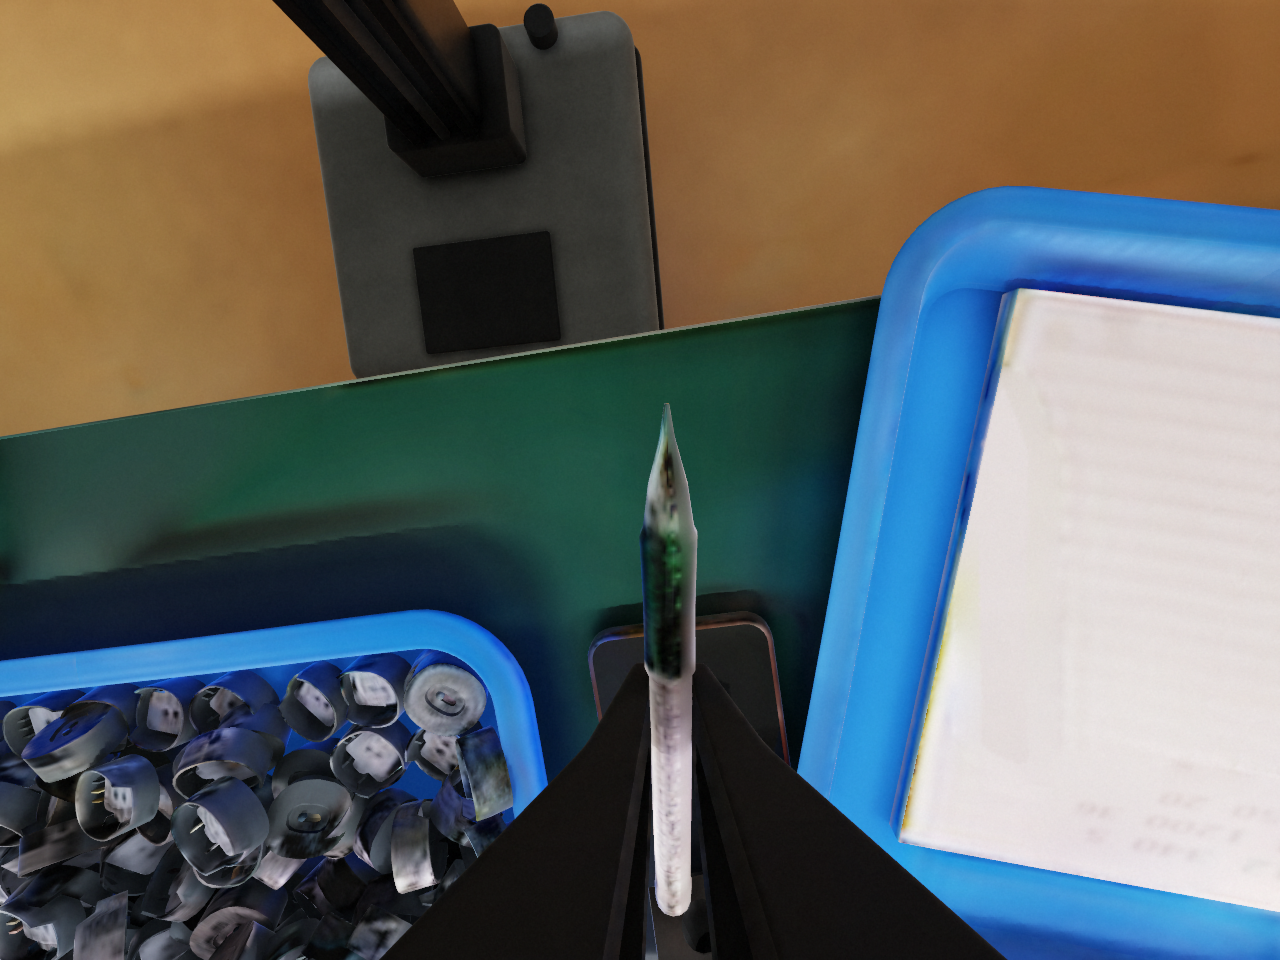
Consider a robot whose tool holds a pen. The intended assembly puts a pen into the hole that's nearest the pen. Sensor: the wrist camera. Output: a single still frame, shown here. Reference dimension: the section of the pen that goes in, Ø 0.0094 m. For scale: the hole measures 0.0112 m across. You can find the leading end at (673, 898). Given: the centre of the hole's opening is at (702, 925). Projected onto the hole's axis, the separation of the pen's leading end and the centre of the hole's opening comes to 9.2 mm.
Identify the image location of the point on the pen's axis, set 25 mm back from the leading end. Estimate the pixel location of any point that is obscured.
(672, 840)

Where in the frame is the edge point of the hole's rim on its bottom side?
(704, 953)

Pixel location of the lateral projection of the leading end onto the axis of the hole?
(699, 915)

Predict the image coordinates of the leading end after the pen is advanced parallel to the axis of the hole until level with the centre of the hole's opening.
(677, 908)

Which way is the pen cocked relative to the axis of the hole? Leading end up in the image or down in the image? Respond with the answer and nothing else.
Down

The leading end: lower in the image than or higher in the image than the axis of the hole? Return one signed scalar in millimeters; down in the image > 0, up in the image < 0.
-4

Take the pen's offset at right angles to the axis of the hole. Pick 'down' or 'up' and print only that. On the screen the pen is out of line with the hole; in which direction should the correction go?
down

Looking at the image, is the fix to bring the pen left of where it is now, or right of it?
The fix is to bring it right.

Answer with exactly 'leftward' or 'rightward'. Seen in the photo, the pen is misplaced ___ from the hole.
leftward

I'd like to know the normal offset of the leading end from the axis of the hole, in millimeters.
7
